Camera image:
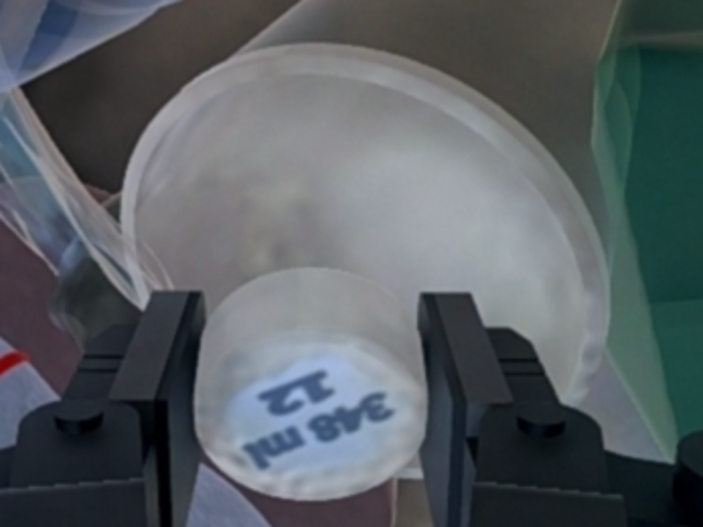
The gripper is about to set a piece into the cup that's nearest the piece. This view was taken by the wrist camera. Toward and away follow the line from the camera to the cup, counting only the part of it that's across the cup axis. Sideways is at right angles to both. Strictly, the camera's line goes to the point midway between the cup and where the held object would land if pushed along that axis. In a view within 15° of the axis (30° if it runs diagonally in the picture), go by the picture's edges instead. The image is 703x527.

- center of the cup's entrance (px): (345, 291)
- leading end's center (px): (310, 354)
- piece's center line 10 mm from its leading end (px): (311, 404)
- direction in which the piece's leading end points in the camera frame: [0.00, -0.57, 0.82]
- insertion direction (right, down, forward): [0.36, -0.54, 0.76]
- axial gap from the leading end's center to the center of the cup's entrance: 15 mm
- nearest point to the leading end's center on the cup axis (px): (309, 353)
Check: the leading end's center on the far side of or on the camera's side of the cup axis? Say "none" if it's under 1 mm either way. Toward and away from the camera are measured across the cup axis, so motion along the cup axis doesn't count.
none
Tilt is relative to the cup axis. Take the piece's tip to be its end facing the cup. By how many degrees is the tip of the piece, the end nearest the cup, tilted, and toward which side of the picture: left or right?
19° to the left
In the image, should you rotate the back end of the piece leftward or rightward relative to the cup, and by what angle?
Leftward, 19°
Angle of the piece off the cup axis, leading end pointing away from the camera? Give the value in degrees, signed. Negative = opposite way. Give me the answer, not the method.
9
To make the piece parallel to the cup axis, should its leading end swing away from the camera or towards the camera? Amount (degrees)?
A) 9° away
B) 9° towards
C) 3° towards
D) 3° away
B
